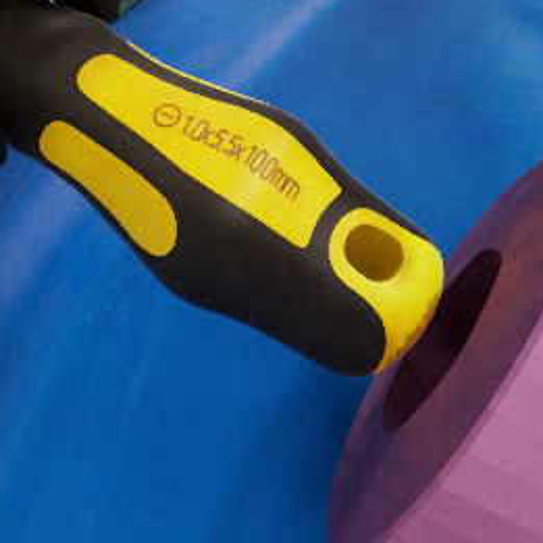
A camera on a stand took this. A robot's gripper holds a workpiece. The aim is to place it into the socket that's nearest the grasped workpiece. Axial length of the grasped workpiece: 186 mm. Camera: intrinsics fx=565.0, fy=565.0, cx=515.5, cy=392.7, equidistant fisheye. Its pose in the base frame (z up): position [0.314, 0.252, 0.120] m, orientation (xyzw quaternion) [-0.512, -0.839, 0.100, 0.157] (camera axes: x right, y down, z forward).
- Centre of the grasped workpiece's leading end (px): (415, 327)
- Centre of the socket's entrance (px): (436, 336)
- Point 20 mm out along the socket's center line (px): (314, 261)
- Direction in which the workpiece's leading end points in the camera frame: [0.70, 0.48, 0.53]
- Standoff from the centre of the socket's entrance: 2.5 mm
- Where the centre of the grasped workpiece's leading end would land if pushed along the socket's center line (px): (429, 336)
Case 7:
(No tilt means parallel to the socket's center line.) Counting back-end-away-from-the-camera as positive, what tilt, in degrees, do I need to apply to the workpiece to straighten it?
10 degrees
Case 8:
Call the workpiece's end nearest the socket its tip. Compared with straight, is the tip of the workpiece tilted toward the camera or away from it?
The tip is tilted 10° away from the camera.
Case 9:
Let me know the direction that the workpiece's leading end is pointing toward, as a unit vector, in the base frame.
[-0.10, 0.84, -0.54]
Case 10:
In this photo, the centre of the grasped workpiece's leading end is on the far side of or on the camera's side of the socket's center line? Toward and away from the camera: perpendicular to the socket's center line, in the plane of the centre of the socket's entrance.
Far side
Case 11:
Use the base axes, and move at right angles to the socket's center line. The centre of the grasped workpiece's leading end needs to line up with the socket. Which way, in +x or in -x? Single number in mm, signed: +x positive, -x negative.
1.1
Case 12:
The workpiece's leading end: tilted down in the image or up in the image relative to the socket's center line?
Down
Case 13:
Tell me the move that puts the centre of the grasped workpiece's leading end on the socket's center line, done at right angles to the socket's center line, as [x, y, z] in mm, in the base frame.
[1.1, 1.6, 3.6]
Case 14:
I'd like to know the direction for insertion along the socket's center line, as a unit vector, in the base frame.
[-0.08, 0.92, -0.38]
